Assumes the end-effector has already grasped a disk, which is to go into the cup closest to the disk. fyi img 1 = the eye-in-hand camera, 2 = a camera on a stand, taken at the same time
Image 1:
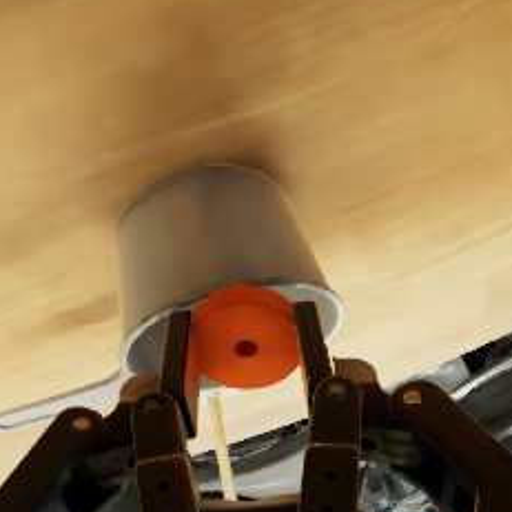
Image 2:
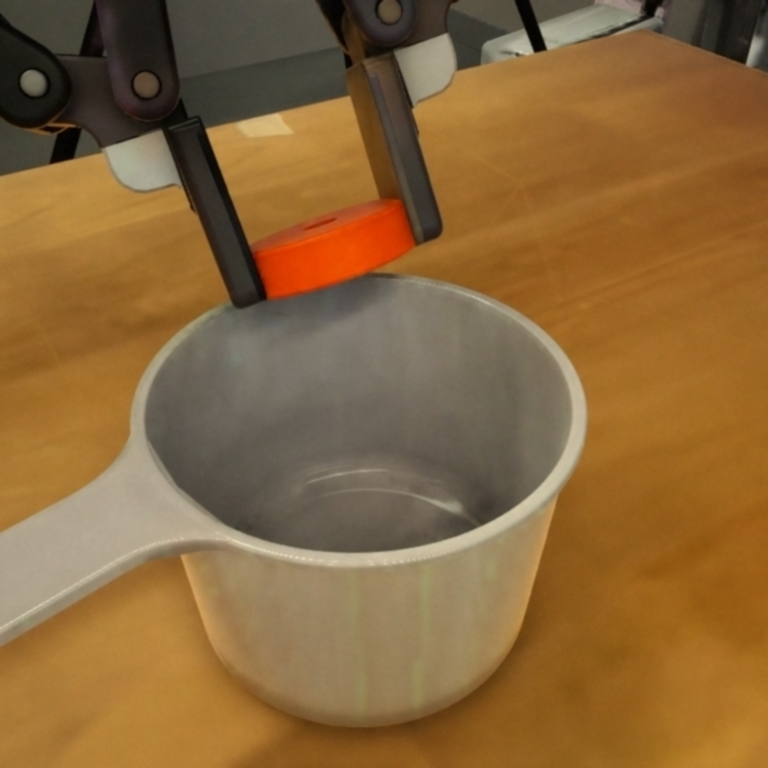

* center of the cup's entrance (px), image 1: (234, 345)
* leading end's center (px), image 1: (246, 329)
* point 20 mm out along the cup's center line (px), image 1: (248, 394)
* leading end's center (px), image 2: (336, 269)
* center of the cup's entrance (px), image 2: (359, 389)
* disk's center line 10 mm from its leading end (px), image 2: (321, 224)
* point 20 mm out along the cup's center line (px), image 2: (357, 302)
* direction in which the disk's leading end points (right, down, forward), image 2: [0.31, 0.91, 0.29]
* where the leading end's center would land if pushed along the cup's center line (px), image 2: (337, 304)
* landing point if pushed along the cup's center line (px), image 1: (239, 306)
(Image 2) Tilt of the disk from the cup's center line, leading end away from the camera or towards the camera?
towards
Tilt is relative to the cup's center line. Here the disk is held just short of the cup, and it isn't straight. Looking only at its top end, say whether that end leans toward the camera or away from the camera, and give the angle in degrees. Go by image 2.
Away from the camera, 22°
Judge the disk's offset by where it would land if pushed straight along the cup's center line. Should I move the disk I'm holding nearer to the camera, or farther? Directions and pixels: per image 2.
I should move it nearer.
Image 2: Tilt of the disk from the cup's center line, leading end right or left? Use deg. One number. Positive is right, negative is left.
+17
